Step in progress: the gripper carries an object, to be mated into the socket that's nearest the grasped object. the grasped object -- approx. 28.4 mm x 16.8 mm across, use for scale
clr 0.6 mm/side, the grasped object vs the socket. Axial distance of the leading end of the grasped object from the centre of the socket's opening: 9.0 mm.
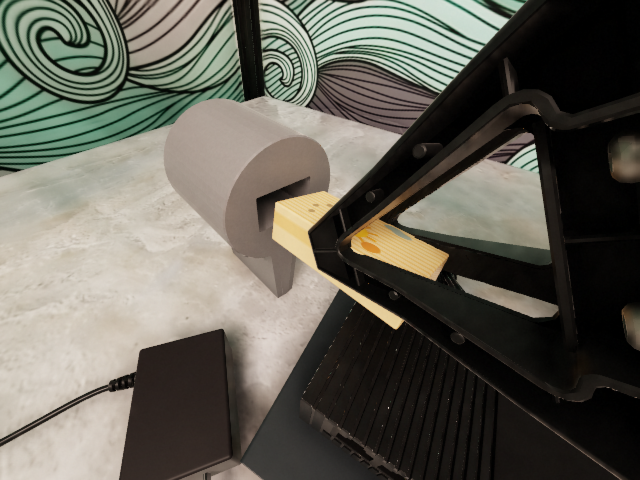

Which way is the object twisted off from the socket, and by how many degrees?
Clockwise, 12.1°

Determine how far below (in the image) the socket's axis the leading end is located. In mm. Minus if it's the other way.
0

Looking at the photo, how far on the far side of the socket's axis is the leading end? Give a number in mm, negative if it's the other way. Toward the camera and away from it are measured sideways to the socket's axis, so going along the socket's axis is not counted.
0

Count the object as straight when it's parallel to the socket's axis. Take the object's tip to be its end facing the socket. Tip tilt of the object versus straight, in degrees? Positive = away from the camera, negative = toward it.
+2.4°

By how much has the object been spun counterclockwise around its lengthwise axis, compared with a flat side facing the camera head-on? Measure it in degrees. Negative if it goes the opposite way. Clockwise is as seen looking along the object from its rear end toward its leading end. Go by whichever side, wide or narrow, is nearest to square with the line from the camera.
+33.6

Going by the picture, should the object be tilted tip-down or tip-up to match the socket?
tip-up

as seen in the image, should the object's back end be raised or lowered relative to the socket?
it should be lowered.

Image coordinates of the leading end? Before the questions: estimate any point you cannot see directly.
(298, 213)

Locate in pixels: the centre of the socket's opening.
(285, 203)

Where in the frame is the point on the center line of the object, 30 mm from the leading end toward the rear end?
(354, 246)

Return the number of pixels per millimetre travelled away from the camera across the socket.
1.4

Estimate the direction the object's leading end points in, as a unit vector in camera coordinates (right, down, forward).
[-0.73, -0.47, 0.50]

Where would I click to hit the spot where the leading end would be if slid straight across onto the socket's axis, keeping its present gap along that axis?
(298, 213)

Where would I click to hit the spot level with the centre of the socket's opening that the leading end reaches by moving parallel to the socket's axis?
(285, 203)

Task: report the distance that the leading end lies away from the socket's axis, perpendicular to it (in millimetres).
0 mm
